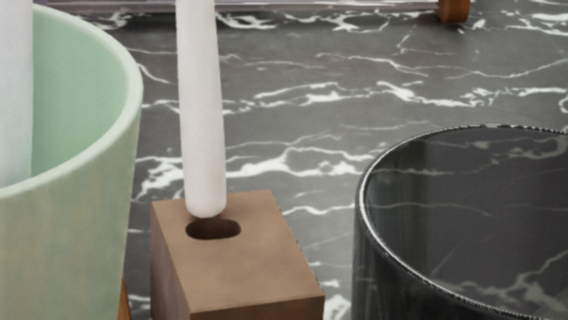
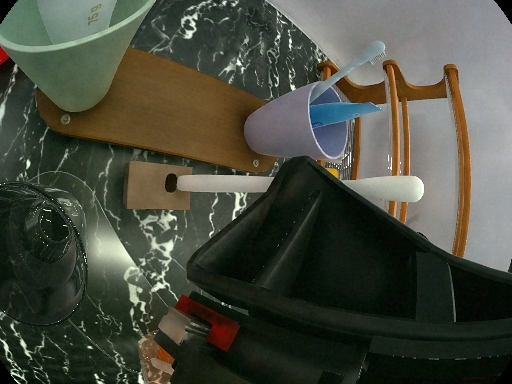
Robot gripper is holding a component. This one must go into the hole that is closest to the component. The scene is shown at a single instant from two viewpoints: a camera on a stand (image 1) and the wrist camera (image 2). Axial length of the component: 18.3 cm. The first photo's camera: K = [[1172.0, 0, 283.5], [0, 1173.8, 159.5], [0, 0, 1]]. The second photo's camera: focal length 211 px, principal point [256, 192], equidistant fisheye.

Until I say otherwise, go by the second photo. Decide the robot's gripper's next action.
Tilt the component's tail end 12 degrees closer to the camera, pivoting on its leading end. Shift the component 6.7 mm closer to the camera. Then guide it straight in.
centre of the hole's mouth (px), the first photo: [213, 229]
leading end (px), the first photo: [207, 217]
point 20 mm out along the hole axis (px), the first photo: [215, 175]
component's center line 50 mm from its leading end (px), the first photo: [198, 66]
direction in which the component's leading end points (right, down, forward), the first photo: [0.03, 0.94, 0.33]
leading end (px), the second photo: [178, 183]
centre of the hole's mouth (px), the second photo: [171, 182]
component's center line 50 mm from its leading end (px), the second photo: [213, 183]
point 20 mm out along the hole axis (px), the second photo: [178, 183]
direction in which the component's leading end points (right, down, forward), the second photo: [-0.80, -0.04, 0.60]
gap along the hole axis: 0.3 mm
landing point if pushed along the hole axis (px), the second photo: [178, 183]
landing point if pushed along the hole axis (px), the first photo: [207, 218]
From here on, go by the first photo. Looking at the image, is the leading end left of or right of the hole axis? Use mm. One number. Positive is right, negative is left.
-2.1
